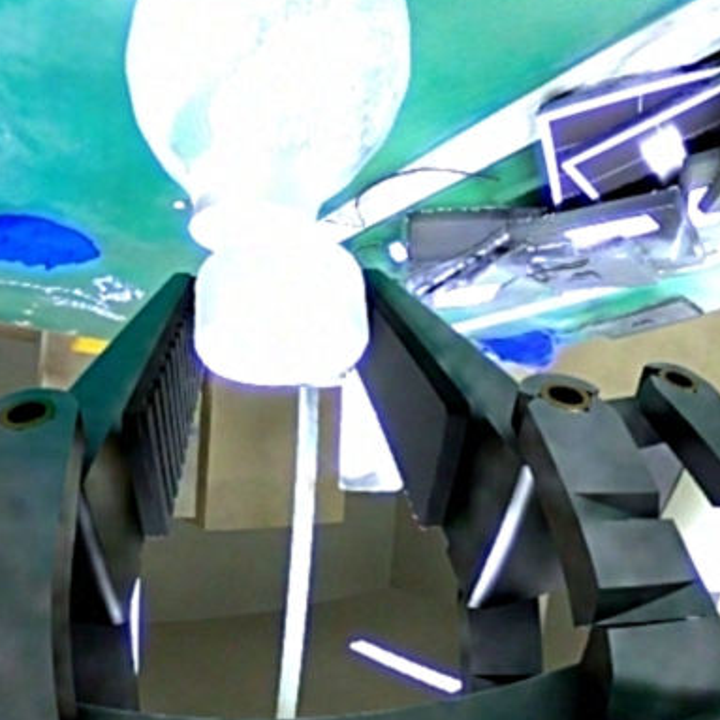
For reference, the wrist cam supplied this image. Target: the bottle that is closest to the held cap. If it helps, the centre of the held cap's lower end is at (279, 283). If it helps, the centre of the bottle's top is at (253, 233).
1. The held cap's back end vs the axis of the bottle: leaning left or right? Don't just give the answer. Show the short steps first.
Leading end at (279, 283)
10 mm back along its center line: (280, 324)
If it were straight, that would be at (277, 328)
The difference has a component of 2.8 px right
At about 4.8 px/mm, that's 2.8 / 4.8 = 0.6 mm
Its back end leans asin(0.6 / 10) = 3° that way, so its leading end points left
=> Right
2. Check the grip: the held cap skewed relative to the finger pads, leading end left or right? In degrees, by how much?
0°
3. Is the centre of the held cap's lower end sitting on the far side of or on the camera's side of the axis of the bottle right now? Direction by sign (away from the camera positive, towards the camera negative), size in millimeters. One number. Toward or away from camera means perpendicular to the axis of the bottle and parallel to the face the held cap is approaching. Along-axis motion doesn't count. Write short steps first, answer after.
Leading end at (279, 283), bottle at (253, 233)
Gap along the axis ≈ 14.7 mm
Pushed straight on, it lands at (280, 222)
Its miss has a component of 11.2 px towards the camera
Scale that way ≈ 1.88 px/mm
Offset = 11.2 / 1.88 = 6.0 mm
=> -6.0
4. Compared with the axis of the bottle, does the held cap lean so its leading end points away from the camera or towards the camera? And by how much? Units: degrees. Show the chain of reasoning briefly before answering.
Leading end at (279, 283)
10 mm back along its center line: (280, 324)
If it were straight, that would be at (277, 328)
The difference has a component of 2.8 px towards the camera
At about 1.2 px/mm, that's 2.8 / 1.2 = 2.3 mm
Its back end leans asin(2.3 / 10) = 13° that way, so its leading end points away from the camera
=> 13° away
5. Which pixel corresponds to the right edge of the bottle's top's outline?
(316, 235)
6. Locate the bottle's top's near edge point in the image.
(252, 202)
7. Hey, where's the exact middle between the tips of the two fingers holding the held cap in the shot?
(277, 314)
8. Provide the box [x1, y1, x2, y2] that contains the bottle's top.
[190, 202, 315, 257]
